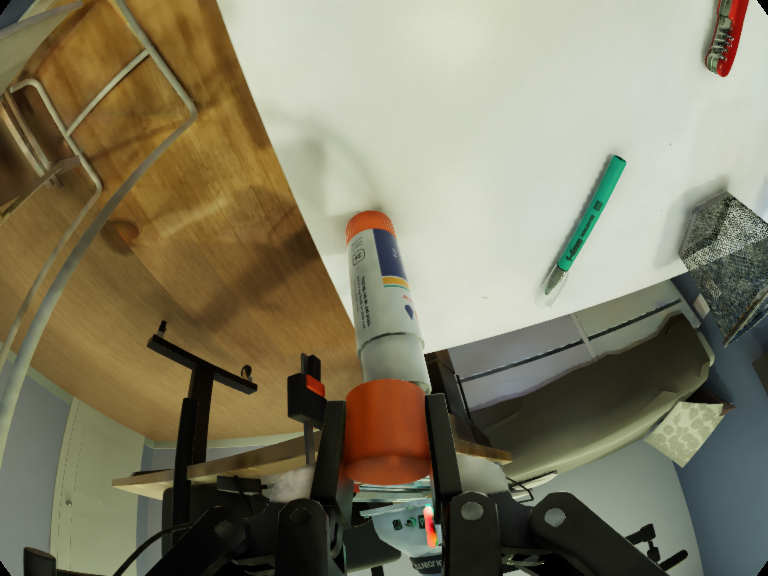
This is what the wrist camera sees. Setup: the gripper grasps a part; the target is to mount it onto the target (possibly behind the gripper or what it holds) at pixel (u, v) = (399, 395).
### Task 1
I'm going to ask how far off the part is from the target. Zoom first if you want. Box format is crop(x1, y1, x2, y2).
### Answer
crop(310, 340, 470, 500)
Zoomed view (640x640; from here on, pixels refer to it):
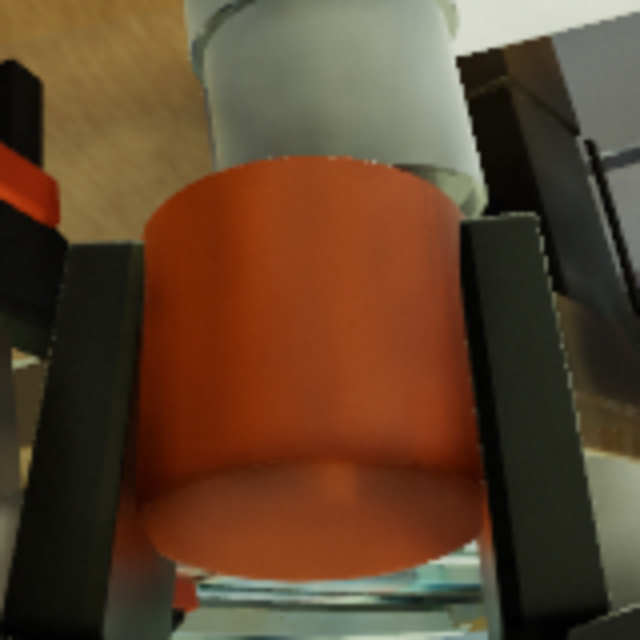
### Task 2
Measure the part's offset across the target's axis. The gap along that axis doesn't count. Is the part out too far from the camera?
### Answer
No
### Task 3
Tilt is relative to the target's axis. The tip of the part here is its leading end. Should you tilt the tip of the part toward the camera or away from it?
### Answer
toward
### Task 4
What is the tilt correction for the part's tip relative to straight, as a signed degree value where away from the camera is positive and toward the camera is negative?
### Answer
-12°
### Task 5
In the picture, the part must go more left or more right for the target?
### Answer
More right
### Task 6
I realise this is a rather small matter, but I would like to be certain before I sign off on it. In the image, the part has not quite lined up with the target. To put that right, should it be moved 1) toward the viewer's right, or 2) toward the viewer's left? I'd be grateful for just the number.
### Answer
1
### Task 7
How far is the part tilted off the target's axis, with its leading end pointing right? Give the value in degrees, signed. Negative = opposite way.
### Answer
+5
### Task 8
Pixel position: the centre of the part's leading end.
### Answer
(305, 251)
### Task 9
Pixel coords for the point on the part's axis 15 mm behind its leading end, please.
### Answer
(312, 410)
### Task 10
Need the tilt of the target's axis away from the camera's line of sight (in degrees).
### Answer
67
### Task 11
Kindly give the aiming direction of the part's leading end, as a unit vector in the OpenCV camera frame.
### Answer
[-0.03, -0.59, 0.80]
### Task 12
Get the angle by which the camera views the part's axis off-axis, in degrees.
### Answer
57
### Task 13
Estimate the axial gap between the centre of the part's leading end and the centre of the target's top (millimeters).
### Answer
5.3
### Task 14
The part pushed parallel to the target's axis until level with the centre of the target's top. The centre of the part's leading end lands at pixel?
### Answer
(296, 195)
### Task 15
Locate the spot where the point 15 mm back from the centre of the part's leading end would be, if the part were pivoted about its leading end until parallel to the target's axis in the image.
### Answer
(333, 421)
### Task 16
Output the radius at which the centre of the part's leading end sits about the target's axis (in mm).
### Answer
9.9
